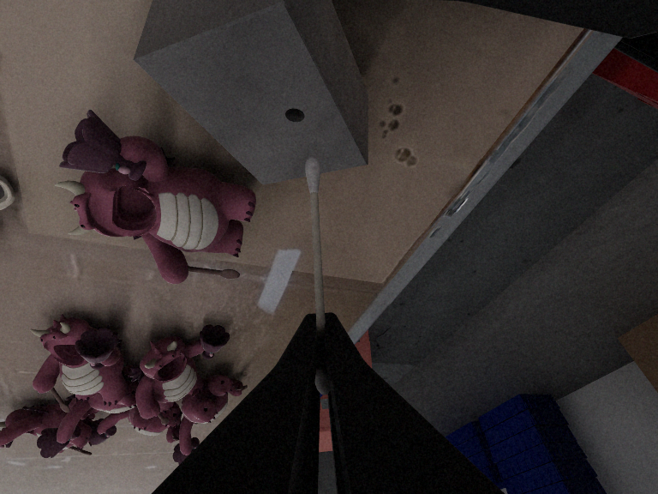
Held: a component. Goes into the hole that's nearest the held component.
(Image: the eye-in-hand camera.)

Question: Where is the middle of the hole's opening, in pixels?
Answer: [294, 115]
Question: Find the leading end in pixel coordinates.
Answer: [312, 156]
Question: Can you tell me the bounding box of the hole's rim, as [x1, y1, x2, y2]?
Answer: [285, 108, 304, 122]
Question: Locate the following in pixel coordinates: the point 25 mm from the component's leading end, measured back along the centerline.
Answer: [315, 225]
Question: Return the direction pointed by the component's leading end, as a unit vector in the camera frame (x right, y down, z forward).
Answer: [-0.06, -0.93, 0.35]
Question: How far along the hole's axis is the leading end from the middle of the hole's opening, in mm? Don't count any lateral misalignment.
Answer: 10.2 mm
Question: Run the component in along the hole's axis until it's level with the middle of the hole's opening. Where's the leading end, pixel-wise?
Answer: [313, 131]
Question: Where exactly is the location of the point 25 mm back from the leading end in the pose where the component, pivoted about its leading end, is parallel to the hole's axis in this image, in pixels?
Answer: [307, 225]
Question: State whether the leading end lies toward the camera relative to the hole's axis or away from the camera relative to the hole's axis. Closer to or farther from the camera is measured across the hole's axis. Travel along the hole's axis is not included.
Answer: away
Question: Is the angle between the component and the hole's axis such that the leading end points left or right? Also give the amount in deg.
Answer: 6° left
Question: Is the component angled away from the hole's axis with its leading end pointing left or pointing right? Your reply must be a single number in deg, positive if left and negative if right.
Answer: +6
